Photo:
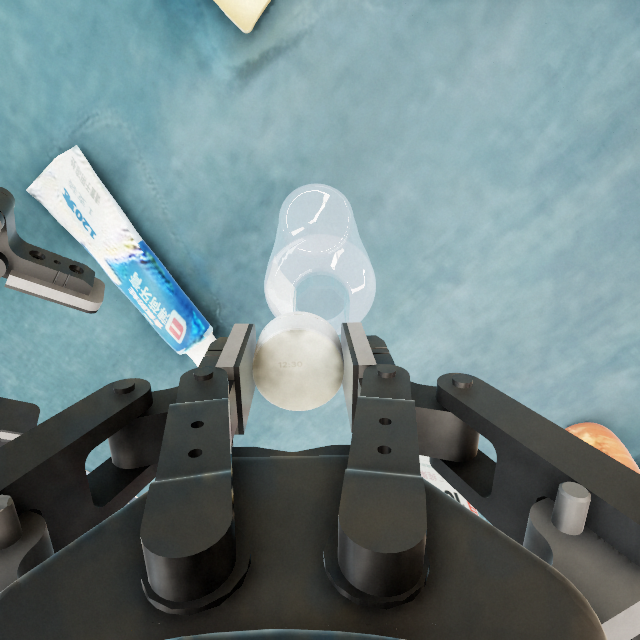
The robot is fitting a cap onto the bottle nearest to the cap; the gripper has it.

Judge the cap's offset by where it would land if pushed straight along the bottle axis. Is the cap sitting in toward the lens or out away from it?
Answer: out
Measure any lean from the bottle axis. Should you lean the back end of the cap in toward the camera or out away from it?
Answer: away
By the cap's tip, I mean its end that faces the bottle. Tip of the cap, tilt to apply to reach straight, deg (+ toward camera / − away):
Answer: 5°
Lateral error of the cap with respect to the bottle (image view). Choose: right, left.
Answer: Left
